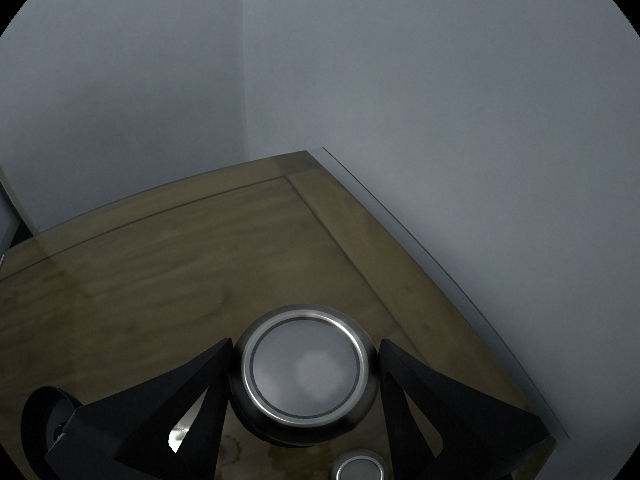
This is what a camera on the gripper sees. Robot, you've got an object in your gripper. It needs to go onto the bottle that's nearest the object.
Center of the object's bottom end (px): [304, 372]
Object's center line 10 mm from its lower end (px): [304, 366]
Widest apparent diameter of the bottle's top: 138 px
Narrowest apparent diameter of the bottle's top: 127 px
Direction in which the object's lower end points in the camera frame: [-0.05, 0.69, 0.72]
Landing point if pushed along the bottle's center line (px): [304, 373]
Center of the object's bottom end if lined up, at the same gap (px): [294, 380]
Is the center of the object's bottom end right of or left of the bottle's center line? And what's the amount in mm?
4.2 mm right
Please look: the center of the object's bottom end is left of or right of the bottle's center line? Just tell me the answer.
Right
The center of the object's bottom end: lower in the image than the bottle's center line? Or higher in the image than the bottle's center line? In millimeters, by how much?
3.8 mm higher
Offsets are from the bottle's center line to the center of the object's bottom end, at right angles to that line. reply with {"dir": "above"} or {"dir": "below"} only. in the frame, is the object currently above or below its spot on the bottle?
{"dir": "above"}
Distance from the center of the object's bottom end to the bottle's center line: 5.7 mm
